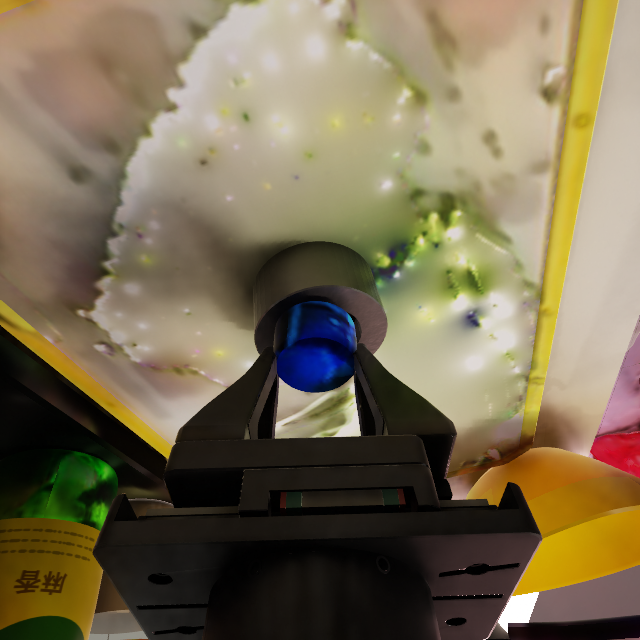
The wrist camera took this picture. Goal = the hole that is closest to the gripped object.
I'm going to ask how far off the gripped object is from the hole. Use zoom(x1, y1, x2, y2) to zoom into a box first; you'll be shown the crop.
zoom(250, 240, 410, 400)
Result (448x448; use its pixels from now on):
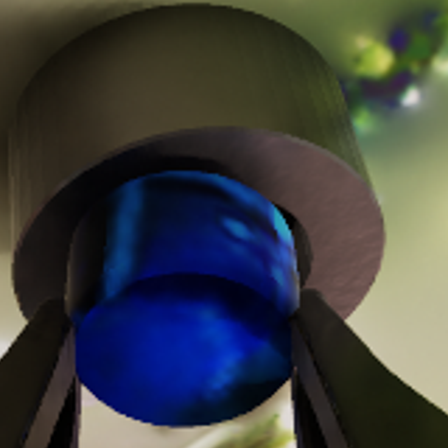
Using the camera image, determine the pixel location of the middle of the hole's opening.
(201, 271)
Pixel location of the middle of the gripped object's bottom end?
(182, 260)
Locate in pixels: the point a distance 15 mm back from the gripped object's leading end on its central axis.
(183, 324)
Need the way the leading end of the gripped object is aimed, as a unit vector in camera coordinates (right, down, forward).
[-0.02, -0.64, 0.77]
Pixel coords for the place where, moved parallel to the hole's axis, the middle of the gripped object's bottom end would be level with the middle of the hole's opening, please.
(178, 235)
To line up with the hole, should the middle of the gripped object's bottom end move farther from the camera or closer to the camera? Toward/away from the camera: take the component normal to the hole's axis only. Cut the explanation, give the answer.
farther
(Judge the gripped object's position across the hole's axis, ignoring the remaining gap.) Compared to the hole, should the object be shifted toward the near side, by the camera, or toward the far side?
Toward the far side, 10 mm.
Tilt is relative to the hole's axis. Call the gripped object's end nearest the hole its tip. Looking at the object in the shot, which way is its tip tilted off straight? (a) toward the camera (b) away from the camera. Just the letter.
b
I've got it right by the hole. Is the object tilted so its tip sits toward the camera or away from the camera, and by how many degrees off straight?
Tip away from the camera, 7°
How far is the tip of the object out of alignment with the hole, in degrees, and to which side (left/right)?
5 degrees, right
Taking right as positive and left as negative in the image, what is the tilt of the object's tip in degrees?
5°
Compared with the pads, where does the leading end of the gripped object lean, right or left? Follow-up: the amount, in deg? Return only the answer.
0 deg
